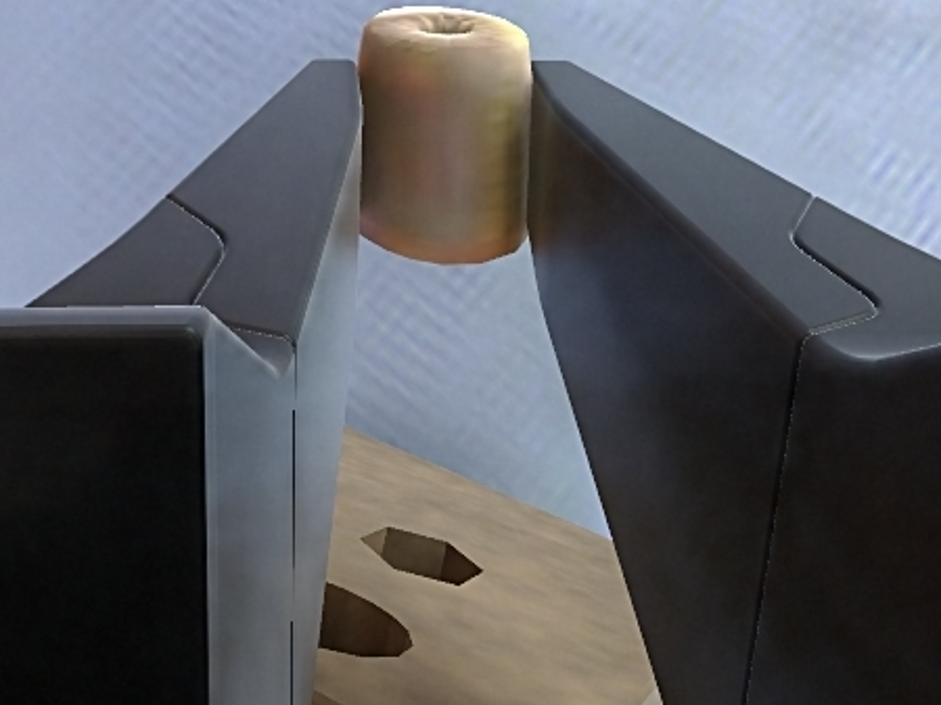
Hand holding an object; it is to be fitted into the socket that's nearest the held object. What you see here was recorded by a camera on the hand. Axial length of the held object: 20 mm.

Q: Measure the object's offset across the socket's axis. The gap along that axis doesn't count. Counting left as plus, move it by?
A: 2.5 mm
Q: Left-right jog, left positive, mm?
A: 2.5 mm
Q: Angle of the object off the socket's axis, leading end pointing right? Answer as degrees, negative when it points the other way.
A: 10
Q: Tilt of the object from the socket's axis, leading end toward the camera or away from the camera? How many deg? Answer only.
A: away, 26°
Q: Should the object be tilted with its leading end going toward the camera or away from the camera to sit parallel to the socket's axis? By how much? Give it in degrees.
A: toward, 26°
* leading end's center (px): (436, 228)
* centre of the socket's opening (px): (314, 609)
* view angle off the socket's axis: 69°
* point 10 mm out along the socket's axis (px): (344, 488)
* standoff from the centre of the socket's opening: 33.1 mm
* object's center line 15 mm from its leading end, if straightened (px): (475, 66)
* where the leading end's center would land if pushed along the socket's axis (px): (343, 615)
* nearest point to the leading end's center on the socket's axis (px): (409, 221)
